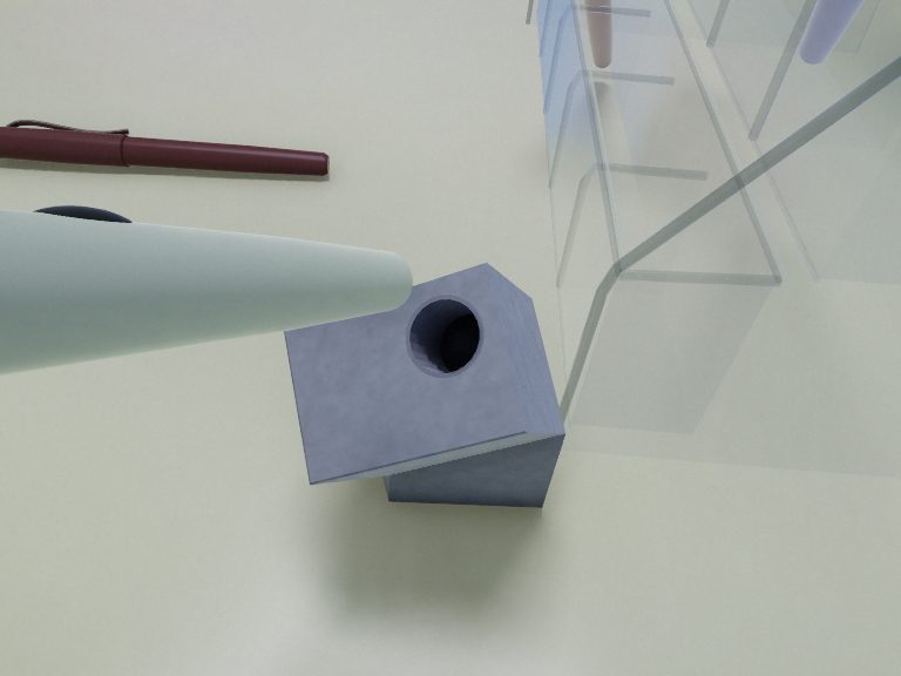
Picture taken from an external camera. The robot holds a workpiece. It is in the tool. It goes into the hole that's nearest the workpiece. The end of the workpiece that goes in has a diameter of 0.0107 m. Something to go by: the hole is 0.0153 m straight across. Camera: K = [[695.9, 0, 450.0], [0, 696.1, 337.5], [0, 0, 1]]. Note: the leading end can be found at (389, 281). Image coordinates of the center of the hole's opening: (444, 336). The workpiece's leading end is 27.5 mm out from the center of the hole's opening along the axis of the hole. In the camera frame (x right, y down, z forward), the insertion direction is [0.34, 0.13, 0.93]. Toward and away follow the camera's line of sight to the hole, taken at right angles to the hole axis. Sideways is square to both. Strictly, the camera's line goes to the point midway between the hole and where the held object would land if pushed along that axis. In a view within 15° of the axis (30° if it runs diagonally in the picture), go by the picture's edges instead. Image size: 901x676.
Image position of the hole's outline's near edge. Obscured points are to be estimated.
(476, 350)

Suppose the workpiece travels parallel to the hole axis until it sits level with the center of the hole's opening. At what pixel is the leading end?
(445, 308)

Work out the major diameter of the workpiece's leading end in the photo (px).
55

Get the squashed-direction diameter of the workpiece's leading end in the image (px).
50

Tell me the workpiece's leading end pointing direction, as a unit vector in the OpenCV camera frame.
[0.31, -0.09, 0.95]

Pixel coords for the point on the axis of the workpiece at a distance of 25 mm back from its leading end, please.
(317, 282)

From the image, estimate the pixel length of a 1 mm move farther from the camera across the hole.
4.5

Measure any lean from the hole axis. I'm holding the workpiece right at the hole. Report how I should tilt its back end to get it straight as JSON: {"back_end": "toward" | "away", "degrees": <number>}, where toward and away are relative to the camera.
{"back_end": "away", "degrees": 7}

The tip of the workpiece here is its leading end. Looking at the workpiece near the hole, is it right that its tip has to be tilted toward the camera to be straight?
Yes
